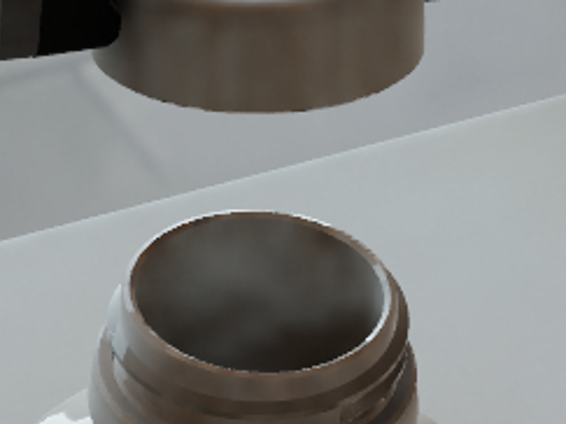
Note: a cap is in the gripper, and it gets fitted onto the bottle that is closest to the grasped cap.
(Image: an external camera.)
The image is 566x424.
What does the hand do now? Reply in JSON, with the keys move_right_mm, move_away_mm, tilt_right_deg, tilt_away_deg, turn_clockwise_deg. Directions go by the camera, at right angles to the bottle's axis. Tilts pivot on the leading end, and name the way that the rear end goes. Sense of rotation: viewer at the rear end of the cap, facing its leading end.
{"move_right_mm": 2.0, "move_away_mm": -6.2, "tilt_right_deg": 3, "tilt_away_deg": -12, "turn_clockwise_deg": 0}
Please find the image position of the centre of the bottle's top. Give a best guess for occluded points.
(260, 290)
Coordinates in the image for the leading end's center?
(257, 48)
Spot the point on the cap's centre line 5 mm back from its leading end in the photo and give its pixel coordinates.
(257, 7)
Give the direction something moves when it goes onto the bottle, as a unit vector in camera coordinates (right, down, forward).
[-0.08, 0.75, 0.66]
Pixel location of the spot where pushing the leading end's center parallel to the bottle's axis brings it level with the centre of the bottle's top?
(245, 257)
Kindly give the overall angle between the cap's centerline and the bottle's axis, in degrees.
12
